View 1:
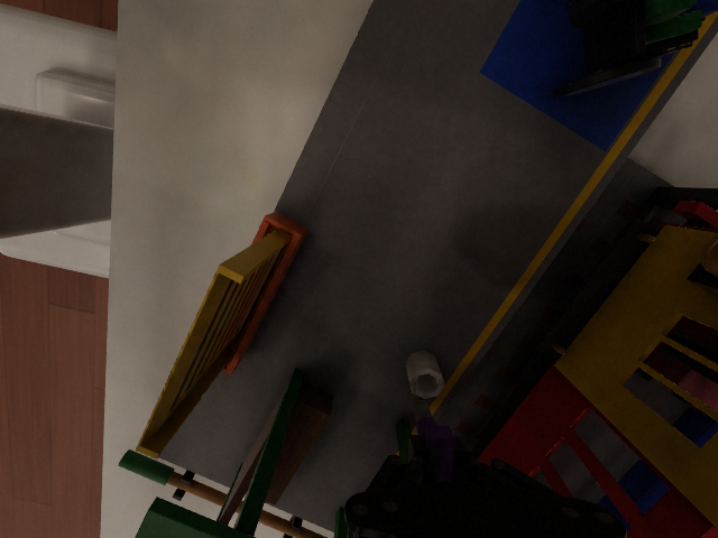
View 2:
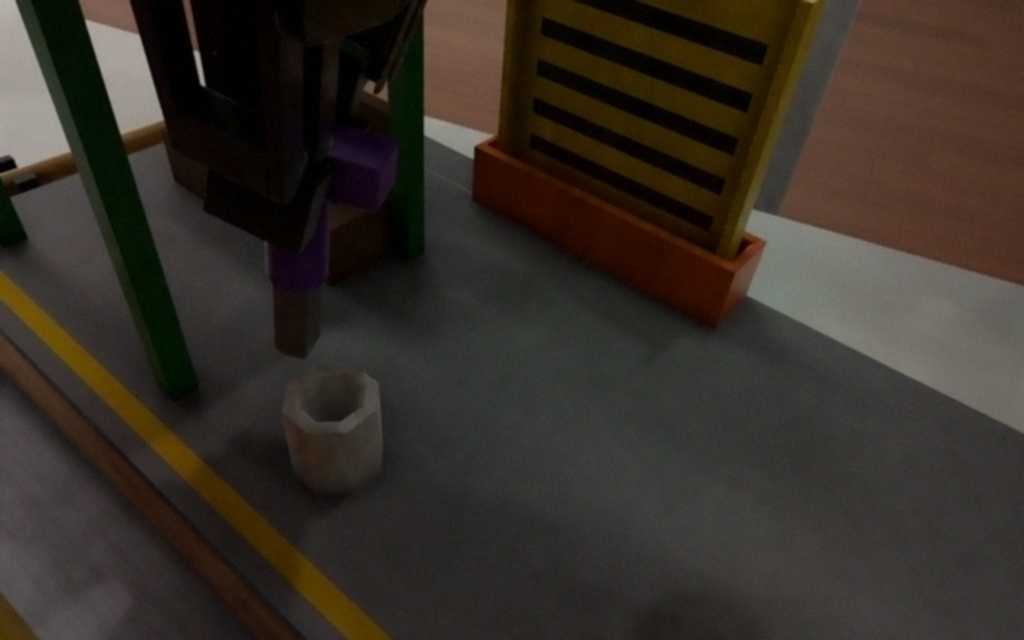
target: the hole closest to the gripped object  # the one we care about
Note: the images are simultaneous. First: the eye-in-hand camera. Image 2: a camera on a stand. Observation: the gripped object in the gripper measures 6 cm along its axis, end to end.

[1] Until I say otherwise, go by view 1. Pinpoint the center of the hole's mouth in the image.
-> (427, 384)

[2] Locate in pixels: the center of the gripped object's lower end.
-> (419, 404)

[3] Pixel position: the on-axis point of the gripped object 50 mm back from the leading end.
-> (436, 457)

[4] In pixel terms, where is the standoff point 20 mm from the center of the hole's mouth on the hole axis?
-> (432, 403)

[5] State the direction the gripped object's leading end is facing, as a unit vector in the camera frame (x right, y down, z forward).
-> [0.01, -0.14, 0.99]

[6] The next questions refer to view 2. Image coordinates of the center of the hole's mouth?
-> (331, 396)

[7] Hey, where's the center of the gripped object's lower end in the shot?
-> (298, 349)

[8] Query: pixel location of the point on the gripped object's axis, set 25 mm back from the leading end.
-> (297, 271)

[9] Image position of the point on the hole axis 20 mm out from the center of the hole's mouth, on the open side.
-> (323, 336)

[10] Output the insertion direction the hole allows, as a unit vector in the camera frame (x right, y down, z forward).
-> [-0.08, 0.74, 0.67]

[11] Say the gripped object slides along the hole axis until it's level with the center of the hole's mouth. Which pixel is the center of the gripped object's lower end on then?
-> (302, 372)

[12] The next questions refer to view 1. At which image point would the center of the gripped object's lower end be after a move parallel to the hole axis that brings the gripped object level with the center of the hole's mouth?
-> (417, 396)

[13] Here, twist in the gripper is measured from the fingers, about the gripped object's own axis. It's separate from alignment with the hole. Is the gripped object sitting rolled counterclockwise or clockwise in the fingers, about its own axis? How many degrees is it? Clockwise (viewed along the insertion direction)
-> Counterclockwise, 2°

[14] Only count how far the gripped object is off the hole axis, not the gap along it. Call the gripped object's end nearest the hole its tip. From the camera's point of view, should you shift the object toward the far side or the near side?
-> The near side

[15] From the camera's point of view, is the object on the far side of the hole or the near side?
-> The far side

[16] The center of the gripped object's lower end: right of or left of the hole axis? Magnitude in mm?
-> Left, 8.3 mm

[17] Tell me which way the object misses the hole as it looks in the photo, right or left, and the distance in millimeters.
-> Left, 8.3 millimeters

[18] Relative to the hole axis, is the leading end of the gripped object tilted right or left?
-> Left

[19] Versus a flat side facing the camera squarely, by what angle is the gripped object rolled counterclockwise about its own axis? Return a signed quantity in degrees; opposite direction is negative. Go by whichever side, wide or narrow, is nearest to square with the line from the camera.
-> -18

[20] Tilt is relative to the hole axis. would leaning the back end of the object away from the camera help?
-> yes

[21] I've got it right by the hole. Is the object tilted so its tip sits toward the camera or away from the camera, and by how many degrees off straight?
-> Tip away from the camera, 7°

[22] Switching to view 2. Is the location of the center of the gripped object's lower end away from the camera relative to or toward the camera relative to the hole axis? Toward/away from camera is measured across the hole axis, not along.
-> Away

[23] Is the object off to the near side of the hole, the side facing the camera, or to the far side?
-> far
